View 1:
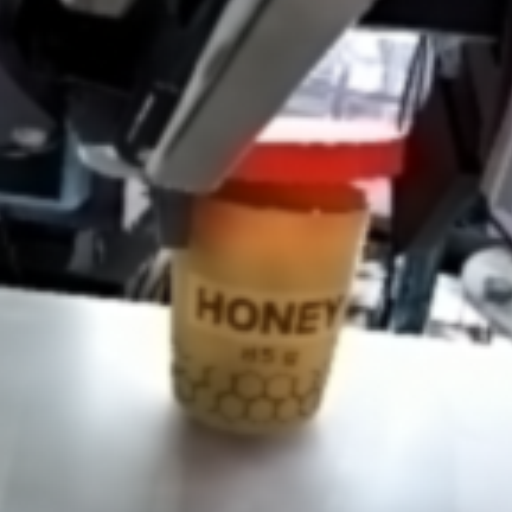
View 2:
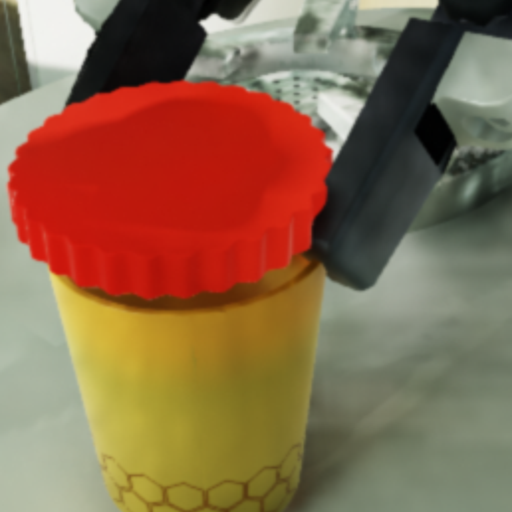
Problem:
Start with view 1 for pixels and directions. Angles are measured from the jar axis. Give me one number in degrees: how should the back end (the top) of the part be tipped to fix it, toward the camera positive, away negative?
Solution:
+3°

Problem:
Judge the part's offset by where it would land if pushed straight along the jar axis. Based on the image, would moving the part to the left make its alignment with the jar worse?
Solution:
No

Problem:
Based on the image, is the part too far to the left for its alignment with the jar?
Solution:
No

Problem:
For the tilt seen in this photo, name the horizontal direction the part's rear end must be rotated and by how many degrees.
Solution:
Right, 6°

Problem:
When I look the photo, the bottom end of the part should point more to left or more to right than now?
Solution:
left

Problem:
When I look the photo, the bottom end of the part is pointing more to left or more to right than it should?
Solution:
right
